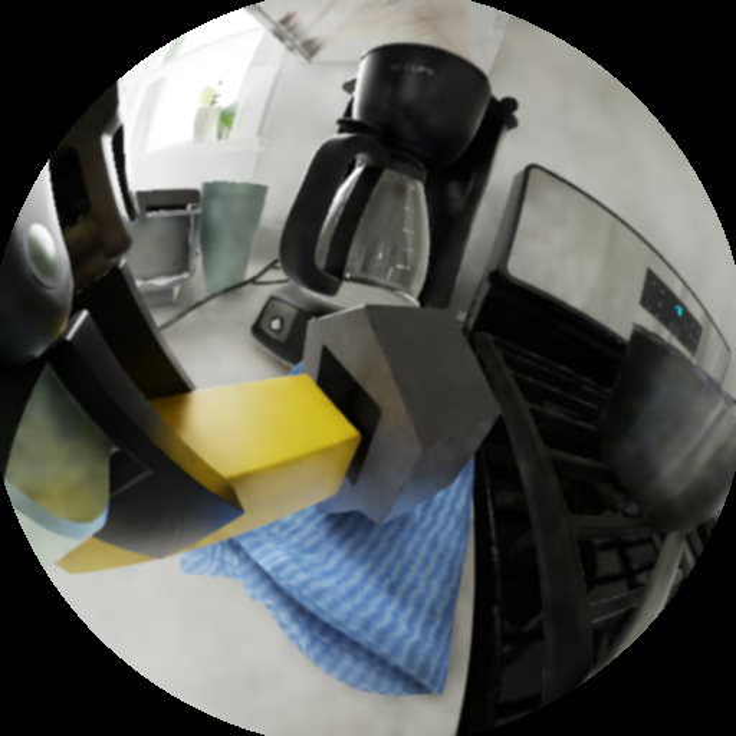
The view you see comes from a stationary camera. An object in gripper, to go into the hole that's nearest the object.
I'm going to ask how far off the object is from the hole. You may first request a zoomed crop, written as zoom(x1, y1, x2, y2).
zoom(150, 270, 460, 580)
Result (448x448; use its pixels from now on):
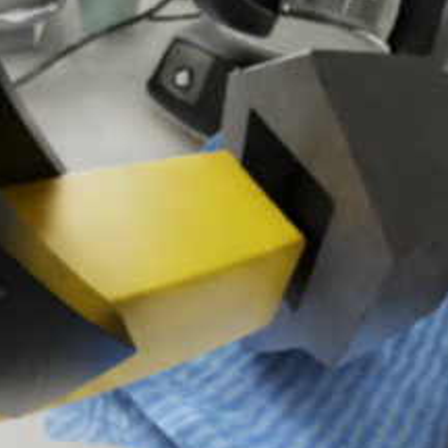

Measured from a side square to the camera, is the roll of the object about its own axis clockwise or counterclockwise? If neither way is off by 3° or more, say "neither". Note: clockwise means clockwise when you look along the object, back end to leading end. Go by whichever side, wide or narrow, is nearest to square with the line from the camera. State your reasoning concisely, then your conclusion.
Across its leading end, its midline runs from (216,197) to (288,288)
Square to the camera, that would run from (228,176) to (270,302)
So it's rolled about 35° counterclockwise
Answer: counterclockwise

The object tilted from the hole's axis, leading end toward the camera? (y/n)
no

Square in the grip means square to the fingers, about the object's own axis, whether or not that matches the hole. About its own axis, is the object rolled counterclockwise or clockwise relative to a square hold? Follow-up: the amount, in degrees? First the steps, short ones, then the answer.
Across its leading end, its midline runs from (216,197) to (288,288)
Square in the fingers, that would run from (216,199) to (288,287)
So it's rolled about 2° clockwise
Answer: clockwise, 2°
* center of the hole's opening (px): (271,212)
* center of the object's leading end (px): (248,239)
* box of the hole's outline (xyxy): [233, 105, 336, 316]
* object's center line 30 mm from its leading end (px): (103,282)
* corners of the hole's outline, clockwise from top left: (250,105), (336,202), (295,316), (233,217)
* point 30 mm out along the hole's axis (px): (125,242)
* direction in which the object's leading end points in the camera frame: [0.72, -0.11, 0.69]
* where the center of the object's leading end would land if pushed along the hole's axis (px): (274,233)
